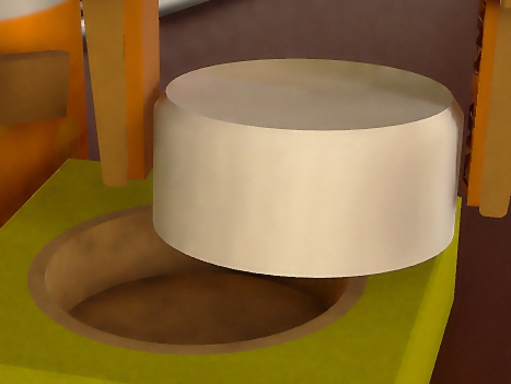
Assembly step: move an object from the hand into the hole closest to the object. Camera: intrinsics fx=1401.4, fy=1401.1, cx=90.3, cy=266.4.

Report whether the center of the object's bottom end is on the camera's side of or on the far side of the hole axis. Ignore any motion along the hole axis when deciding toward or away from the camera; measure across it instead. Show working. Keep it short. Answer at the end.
Bottom at (301, 222), hole at (195, 269)
Gap along the axis ≈ 7.0 mm
Pushed straight in, it lands at (300, 258)
Its miss has a component of 10.8 px away from the camera
Scale that way ≈ 2.57 px/mm
Offset = 10.8 / 2.57 = 4.2 mm
Final answer: Far side
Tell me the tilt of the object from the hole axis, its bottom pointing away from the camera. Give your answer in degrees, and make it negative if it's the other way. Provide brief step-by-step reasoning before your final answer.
If it were straight, the object would be seen about 65° from end-on
It's seen about 71° from end-on
Its upper end leans 71 - 65 = 6° away from the camera, so its bottom points towards the camera
Final answer: -6
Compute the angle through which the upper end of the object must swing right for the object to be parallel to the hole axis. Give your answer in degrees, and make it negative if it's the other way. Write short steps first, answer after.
Bottom at (301, 222)
20 mm back along its center line: (306, 110)
If it were straight, that would be at (303, 113)
The difference has a component of 3.5 px right
At about 6.04 px/mm, that's 3.5 / 6.04 = 0.6 mm
Its upper end leans asin(0.6 / 20) = 2° that way, so its bottom points left
Final answer: -2
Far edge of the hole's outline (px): (200, 206)
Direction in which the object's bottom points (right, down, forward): [0.01, 0.93, 0.37]
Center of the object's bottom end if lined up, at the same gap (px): (195, 232)
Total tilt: 6 deg
